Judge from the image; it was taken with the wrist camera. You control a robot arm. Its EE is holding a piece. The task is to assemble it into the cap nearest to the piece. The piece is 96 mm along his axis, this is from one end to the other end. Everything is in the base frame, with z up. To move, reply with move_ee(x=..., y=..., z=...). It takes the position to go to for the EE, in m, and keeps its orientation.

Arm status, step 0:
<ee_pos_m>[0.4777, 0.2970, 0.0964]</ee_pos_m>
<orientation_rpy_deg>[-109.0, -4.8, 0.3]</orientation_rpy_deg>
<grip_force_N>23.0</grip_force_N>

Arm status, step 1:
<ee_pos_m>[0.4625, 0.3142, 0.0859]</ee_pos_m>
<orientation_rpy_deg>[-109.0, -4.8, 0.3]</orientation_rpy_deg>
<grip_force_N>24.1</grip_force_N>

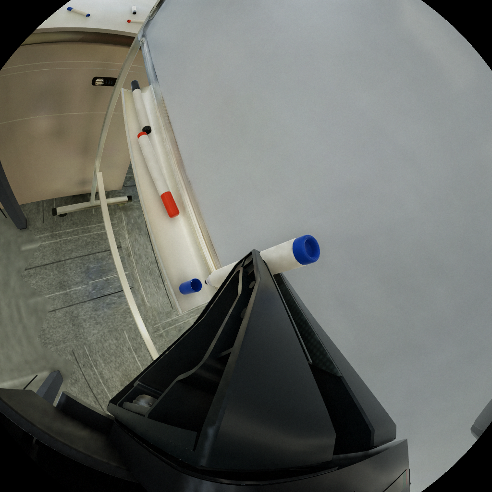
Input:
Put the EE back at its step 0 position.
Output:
move_ee(x=0.4777, y=0.2970, z=0.0964)
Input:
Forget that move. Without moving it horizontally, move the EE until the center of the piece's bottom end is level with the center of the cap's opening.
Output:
move_ee(x=0.4625, y=0.3142, z=0.0740)
